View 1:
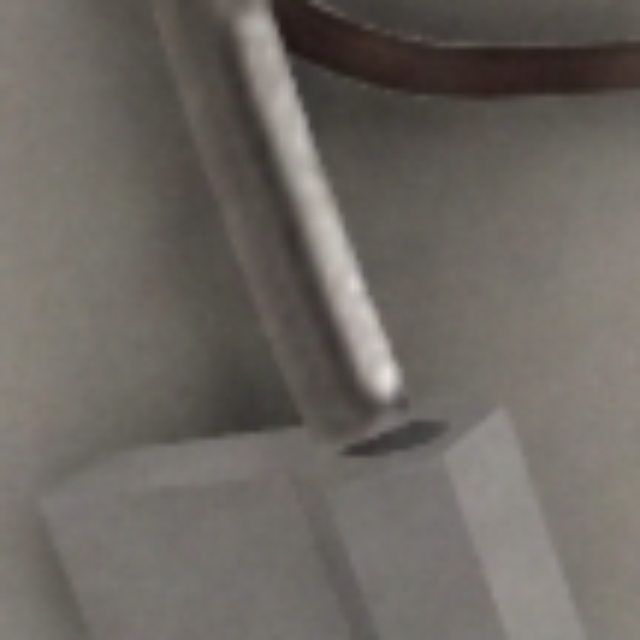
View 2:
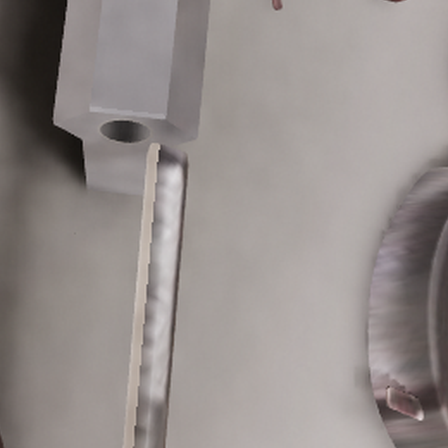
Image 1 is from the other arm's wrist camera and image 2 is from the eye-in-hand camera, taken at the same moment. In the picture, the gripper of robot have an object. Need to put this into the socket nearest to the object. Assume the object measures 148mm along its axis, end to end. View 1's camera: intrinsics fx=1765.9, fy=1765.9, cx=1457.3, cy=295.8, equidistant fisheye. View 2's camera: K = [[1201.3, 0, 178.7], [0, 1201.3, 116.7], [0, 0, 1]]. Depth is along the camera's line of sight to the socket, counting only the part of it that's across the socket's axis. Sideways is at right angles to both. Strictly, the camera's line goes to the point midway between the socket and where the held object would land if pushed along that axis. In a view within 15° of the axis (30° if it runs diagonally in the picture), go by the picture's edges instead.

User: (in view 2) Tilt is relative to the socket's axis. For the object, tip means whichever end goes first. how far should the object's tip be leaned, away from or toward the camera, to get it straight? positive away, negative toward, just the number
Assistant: +5°
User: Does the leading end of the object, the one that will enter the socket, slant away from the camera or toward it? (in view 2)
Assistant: toward
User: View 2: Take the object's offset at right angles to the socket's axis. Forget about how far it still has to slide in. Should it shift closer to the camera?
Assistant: No
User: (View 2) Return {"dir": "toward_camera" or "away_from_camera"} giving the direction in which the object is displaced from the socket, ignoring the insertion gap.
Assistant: {"dir": "toward_camera"}
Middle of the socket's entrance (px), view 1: [392, 438]
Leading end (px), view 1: [369, 447]
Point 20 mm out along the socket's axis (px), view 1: [319, 202]
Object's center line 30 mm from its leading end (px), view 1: [232, 79]
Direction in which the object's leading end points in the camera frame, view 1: [0.21, 0.92, 0.34]
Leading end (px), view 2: [168, 143]
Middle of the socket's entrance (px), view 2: [125, 131]
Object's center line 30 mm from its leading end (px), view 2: [149, 366]
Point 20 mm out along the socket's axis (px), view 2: [109, 274]
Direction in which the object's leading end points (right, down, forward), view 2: [0.08, -0.98, 0.19]
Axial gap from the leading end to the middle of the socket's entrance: 1.6 mm
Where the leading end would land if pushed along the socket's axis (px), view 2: [169, 132]
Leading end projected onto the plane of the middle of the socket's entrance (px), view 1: [376, 466]
